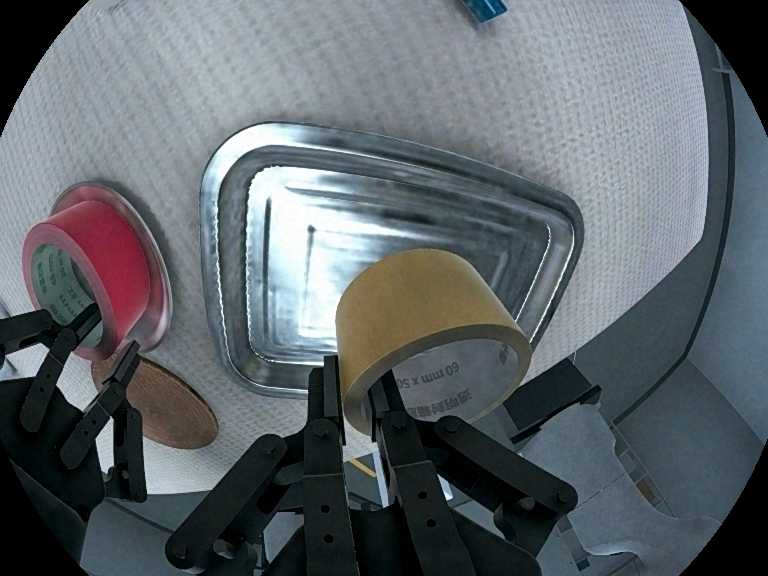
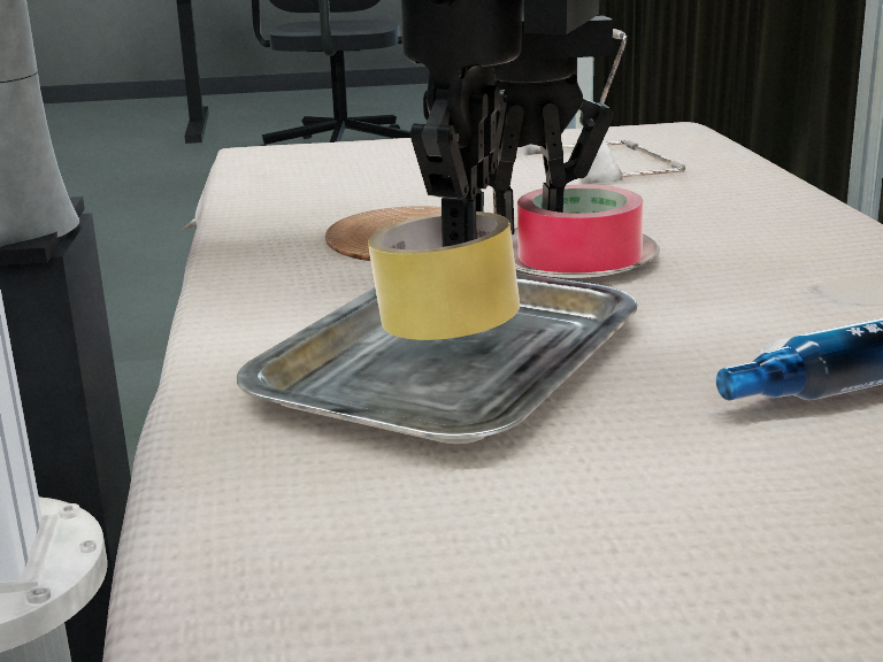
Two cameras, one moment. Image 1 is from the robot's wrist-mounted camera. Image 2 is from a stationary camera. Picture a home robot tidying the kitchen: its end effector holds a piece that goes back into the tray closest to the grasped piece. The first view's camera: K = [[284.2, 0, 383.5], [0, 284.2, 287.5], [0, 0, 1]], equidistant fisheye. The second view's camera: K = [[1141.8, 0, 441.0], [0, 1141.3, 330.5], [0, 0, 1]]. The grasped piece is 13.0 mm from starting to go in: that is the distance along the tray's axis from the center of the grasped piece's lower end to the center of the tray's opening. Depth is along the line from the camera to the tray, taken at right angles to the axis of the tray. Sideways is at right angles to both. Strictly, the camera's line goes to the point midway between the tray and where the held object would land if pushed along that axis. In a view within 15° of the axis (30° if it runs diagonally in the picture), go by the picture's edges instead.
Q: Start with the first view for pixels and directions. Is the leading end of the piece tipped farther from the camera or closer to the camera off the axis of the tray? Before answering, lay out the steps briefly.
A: If it were straight, the piece would be seen about 38° from end-on
It's seen about 45° from end-on
Its tail end leans 45 - 38 = 7° farther from the camera, so its leading end points closer to the camera
Final answer: Closer

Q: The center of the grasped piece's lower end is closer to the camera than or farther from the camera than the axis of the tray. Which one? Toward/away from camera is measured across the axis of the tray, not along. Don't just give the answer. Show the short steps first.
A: The first view: leading end at [413, 317], tray at [412, 305]
The second view: leading end at [450, 314], tray at [449, 334]
Let g be the gap along the axis, d the offset away from the first view's camera, and s the offset to the right in the first view
s ≈ -2.8 mm
In the first view it looks 6.5 mm out along the axis: 0.59 g + 0.81 d + 0.01 s = 6.5
In the second view it looks 13.1 mm out along the axis: 0.93 g - 0.04 d - 0.37 s = 13.1
Solving: g = 12.9 mm, d = -1.3 mm
Final answer: Closer

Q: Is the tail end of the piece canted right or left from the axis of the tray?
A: Left

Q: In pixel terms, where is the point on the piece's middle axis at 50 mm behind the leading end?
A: [439, 386]

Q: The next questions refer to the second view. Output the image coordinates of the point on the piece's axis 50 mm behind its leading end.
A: [440, 240]

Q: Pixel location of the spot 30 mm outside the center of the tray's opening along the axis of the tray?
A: [448, 291]

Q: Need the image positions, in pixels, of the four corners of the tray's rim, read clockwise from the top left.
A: [237, 379], [428, 265], [630, 295], [480, 432]

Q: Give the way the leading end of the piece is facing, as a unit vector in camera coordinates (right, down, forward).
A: [0.14, 0.93, 0.34]

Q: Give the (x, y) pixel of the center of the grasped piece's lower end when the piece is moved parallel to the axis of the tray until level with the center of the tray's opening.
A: [451, 332]

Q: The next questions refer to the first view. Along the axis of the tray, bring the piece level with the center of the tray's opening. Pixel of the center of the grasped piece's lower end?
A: [407, 305]
